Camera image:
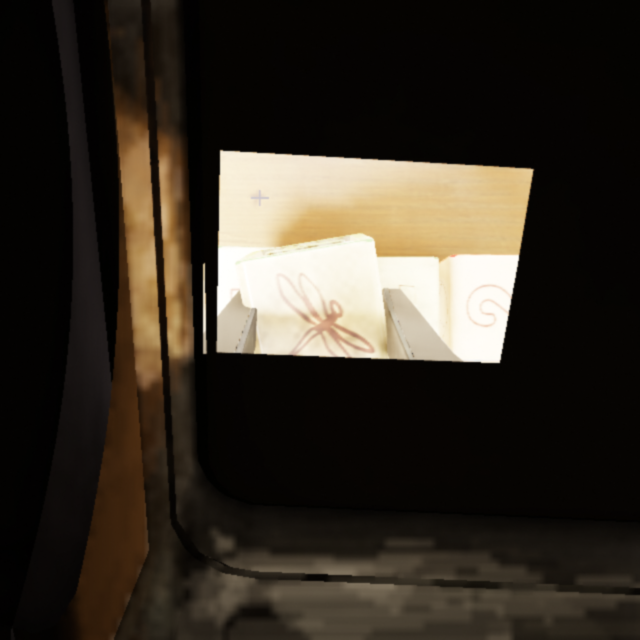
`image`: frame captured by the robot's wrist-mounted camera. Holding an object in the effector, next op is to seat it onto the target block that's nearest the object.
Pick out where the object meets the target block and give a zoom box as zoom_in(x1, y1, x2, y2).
zoom_in(170, 110, 560, 500)
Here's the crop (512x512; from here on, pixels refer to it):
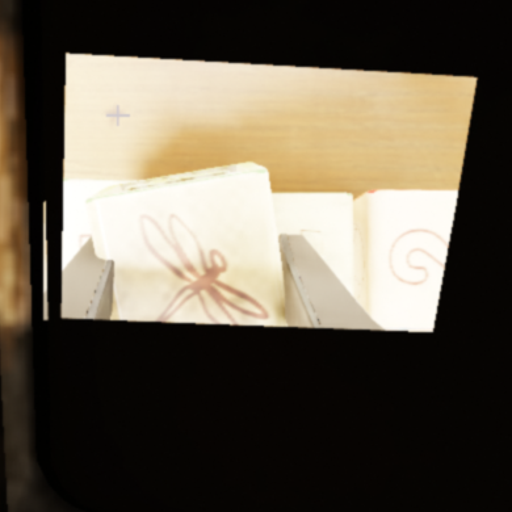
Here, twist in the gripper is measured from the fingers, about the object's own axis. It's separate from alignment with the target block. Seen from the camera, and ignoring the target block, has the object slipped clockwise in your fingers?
No
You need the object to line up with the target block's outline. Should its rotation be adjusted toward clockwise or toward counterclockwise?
It should be adjusted toward clockwise.
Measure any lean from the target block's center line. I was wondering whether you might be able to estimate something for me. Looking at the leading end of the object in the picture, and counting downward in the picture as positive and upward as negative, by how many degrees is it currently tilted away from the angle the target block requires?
-14°
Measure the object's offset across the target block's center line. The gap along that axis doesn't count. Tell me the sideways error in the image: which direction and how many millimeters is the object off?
Right, 13.8 mm
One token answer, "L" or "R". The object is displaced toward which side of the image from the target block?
R
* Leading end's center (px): (191, 246)
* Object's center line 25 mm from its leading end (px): (191, 269)
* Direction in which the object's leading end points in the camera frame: [-0.01, -0.20, 0.98]
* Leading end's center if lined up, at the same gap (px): (123, 247)
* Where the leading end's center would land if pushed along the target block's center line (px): (191, 248)
